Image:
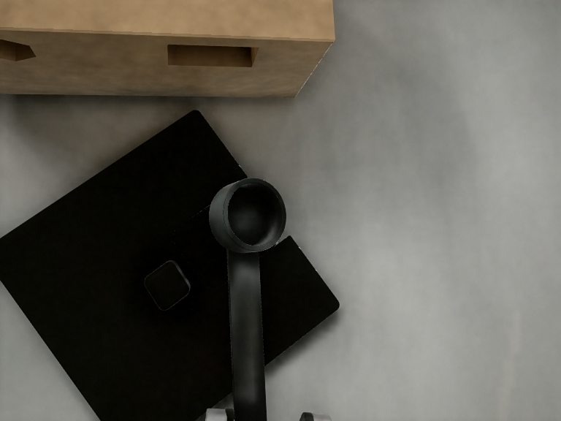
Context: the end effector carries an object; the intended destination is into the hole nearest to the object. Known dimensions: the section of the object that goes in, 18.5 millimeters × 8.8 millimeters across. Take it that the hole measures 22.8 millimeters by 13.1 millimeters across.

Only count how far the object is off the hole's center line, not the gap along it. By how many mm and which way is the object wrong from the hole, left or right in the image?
7 mm right
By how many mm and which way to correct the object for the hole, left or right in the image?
7 mm left
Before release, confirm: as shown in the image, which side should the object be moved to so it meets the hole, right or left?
Left
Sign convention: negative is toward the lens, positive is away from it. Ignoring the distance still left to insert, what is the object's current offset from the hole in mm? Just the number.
4
